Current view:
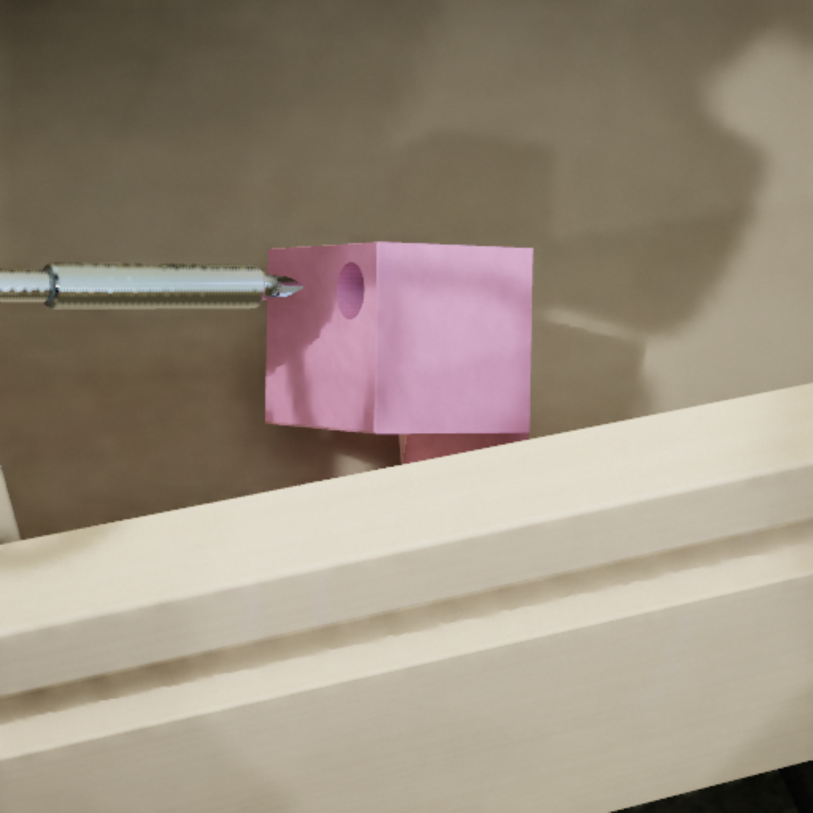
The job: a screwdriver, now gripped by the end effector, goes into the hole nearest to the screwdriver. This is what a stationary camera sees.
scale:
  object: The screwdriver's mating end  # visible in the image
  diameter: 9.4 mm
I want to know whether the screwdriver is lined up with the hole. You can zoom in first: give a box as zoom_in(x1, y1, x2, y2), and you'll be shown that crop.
zoom_in(180, 170, 430, 420)
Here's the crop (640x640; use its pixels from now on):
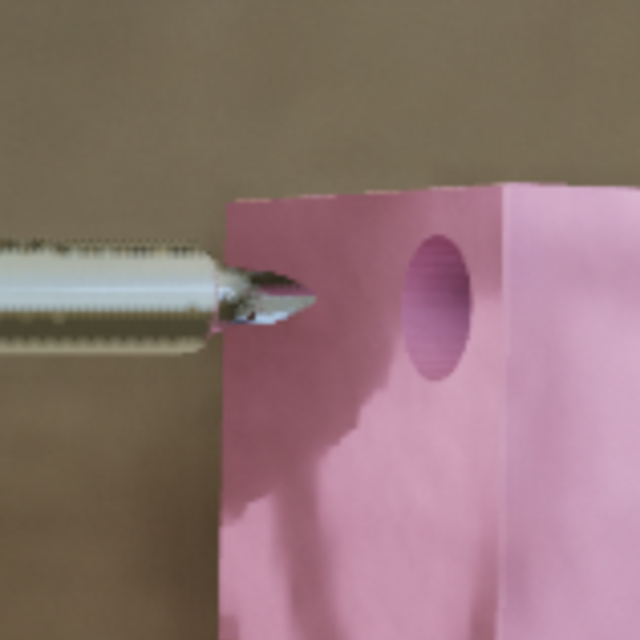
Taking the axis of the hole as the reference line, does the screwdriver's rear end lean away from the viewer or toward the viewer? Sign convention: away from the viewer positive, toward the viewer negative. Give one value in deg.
-0.6
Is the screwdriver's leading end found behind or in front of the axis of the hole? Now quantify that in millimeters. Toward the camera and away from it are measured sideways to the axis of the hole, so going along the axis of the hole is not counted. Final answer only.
in front, 3 mm
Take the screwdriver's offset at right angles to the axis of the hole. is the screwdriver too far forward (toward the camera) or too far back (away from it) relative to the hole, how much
too far forward, 3 mm
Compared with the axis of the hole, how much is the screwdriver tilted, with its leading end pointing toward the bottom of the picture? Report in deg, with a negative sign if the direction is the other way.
-1.4
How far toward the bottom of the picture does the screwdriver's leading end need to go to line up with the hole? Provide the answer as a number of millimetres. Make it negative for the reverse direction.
1
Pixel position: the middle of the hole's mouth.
(436, 308)
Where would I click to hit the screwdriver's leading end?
(313, 296)
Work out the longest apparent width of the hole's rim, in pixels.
148 px
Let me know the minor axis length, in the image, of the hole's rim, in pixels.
70 px
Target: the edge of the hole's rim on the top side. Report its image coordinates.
(438, 234)
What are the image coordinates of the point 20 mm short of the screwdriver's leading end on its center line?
(98, 296)
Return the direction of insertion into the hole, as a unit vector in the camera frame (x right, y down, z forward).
[0.87, 0.00, 0.50]
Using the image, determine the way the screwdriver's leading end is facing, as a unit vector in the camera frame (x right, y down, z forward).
[0.86, -0.03, 0.51]
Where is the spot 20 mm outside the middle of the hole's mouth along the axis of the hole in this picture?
(227, 302)
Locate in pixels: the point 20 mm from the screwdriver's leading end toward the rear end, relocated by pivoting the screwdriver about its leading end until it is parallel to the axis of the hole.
(97, 290)
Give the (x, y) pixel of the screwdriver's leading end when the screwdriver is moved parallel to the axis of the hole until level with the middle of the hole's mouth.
(453, 300)
